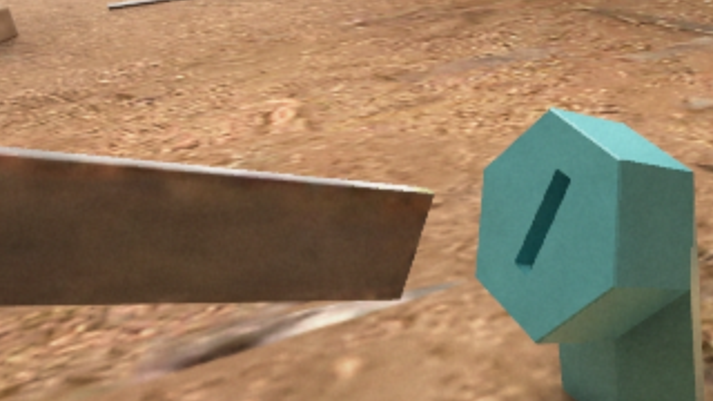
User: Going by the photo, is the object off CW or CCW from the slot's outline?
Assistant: It's off 7° CCW.
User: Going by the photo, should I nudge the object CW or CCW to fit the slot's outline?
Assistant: Nudge it 7° CW.
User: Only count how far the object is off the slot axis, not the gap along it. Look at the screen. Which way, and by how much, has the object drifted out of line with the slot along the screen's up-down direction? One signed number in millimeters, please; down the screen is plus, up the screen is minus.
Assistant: +5 mm
